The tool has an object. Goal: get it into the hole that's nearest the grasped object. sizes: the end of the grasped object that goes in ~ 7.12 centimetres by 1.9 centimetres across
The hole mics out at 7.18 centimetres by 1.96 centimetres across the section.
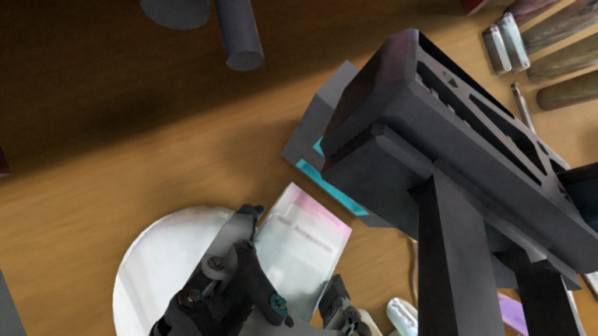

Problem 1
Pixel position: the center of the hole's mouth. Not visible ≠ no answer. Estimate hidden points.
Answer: (331, 188)

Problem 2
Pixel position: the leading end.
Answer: (318, 207)

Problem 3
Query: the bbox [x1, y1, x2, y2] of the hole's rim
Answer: [300, 162, 364, 212]

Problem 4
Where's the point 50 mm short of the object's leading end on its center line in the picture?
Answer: (289, 255)

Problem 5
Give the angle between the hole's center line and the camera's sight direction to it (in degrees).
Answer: 67.7°

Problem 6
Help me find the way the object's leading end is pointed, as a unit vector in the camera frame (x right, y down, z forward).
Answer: [0.53, -0.71, 0.46]

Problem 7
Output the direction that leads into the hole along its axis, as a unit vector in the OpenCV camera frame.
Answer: [0.58, -0.73, 0.37]

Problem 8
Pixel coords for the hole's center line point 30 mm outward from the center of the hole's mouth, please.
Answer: (314, 213)

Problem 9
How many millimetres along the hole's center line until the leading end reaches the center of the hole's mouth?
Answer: 22.7 mm

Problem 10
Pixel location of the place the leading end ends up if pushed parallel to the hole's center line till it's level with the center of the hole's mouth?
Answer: (330, 189)

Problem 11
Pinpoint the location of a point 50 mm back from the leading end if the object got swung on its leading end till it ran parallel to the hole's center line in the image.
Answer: (286, 254)

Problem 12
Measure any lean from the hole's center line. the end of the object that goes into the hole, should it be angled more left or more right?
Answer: right

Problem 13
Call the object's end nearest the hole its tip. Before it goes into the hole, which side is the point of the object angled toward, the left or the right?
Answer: It's angled toward the left.

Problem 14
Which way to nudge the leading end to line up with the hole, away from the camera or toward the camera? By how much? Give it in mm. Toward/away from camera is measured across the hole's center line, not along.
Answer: Can't tell exactly from this view: probably between 4.0 mm toward and 7.0 mm away. I'd look again from closer, or from another side.

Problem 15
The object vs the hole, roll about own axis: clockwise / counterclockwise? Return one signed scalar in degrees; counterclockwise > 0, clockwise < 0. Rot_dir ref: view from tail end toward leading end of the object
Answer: -0.5

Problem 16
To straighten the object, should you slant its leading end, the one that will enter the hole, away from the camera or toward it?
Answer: toward

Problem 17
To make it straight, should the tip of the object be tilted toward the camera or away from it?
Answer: The tip should be tilted 5.6° toward the camera.

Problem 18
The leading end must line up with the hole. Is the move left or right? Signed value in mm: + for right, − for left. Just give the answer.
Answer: 0.0
